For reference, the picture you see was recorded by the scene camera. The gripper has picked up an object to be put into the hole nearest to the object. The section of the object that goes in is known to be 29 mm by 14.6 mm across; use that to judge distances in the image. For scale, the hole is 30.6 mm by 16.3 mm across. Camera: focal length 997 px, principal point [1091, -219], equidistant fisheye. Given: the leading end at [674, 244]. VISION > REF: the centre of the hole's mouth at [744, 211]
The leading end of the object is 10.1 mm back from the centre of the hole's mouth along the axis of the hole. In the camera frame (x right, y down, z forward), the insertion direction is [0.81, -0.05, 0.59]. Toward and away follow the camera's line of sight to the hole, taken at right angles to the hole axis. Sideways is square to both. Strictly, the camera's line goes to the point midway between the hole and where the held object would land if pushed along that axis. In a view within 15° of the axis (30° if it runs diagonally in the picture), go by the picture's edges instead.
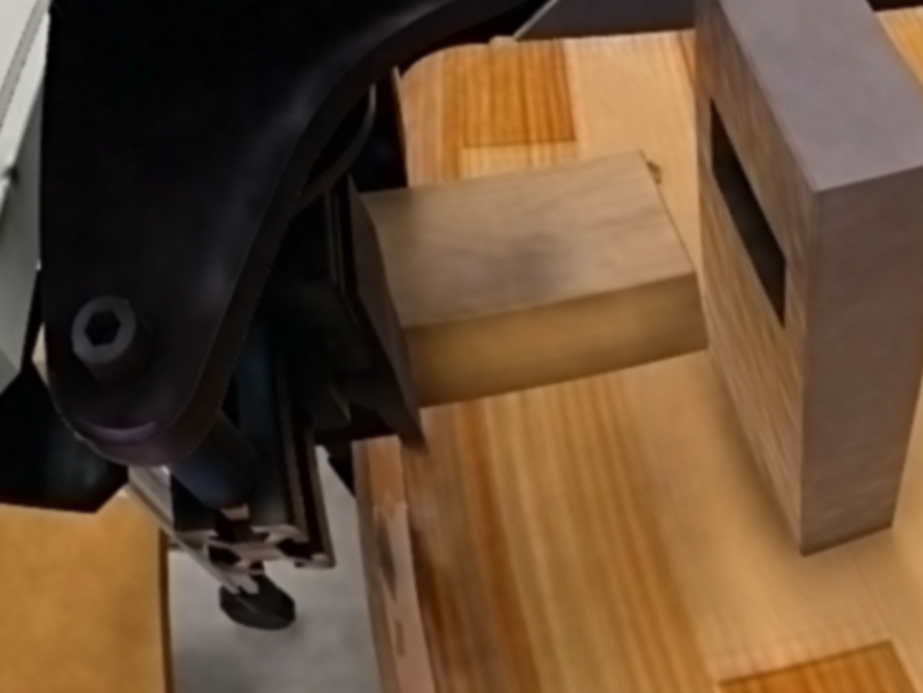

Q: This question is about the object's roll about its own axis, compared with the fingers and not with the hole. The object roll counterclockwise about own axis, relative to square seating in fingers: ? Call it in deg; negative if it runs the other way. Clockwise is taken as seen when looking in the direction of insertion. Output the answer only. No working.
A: +17
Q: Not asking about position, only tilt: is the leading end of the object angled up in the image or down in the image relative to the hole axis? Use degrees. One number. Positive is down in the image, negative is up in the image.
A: 0
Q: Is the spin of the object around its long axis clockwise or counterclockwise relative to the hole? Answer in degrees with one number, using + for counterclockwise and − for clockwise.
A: +14
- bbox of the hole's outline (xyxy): [710, 94, 786, 332]
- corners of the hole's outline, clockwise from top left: [710, 94], [786, 259], [784, 332], [711, 171]
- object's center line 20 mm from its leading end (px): [533, 269]
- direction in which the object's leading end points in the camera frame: [0.81, -0.05, 0.59]
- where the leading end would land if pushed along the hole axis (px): [743, 229]
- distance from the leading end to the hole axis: 5 mm
